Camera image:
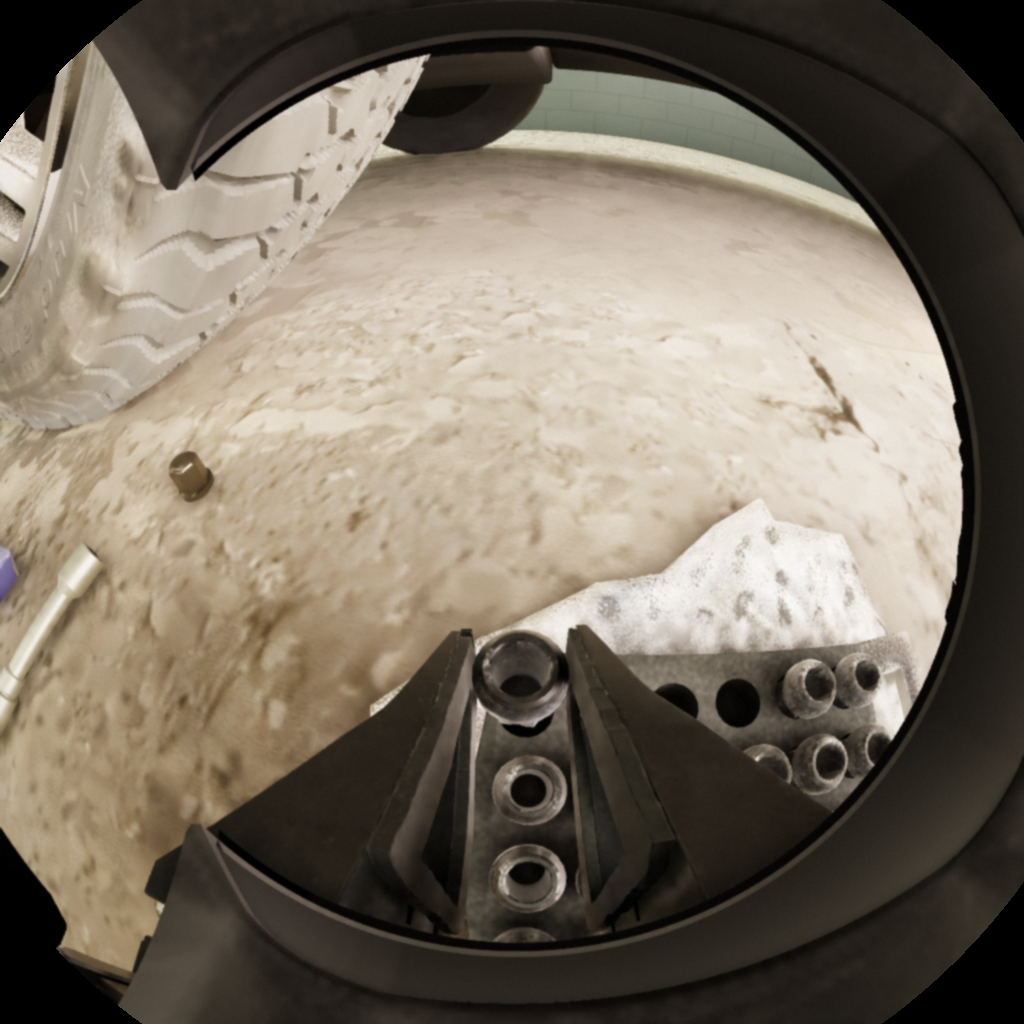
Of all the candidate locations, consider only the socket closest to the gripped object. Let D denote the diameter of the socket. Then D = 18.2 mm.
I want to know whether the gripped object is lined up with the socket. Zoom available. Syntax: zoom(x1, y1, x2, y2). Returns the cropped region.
zoom(440, 640, 590, 790)
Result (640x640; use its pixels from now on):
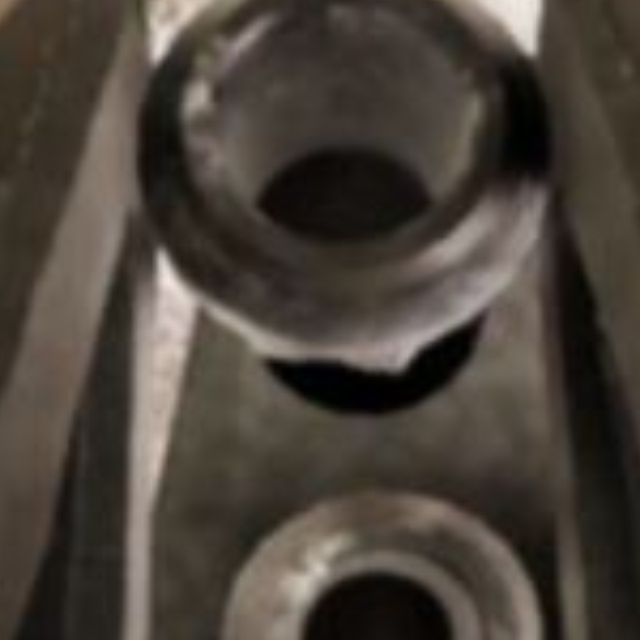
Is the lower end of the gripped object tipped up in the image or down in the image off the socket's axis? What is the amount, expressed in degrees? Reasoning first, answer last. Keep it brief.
Lower end at (344, 251)
20 mm back along its center line: (344, 163)
If it were straight, that would be at (350, 169)
The difference has a component of 5.4 px up in the image
At about 17.75 px/mm, that's 5.4 / 17.75 = 0.3 mm
Its upper end leans asin(0.3 / 20) = 1° that way, so its lower end points down in the image
Answer: 1° down
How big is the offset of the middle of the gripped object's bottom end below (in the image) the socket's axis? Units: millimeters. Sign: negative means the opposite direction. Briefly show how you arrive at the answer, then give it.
Lower end at (344, 251), socket at (365, 301)
Gap along the axis ≈ 27.8 mm
Pushed straight in, it lands at (339, 329)
Its miss has a component of 28.4 px down in the image
Scale that way ≈ 12.35 px/mm
Offset = 28.4 / 12.35 = 2.3 mm
Answer: 2.3
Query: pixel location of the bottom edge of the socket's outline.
(366, 416)
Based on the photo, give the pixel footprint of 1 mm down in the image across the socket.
12.3
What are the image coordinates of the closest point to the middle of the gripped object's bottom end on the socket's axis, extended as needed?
(376, 216)
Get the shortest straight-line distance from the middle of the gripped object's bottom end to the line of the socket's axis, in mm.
3.1
